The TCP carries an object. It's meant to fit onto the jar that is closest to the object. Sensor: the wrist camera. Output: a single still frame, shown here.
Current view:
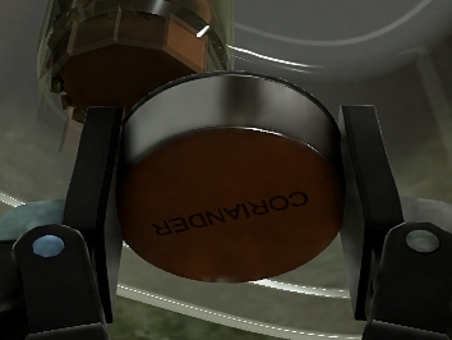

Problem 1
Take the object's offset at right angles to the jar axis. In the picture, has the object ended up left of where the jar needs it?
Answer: No
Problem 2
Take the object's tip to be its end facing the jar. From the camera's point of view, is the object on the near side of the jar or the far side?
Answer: The far side.
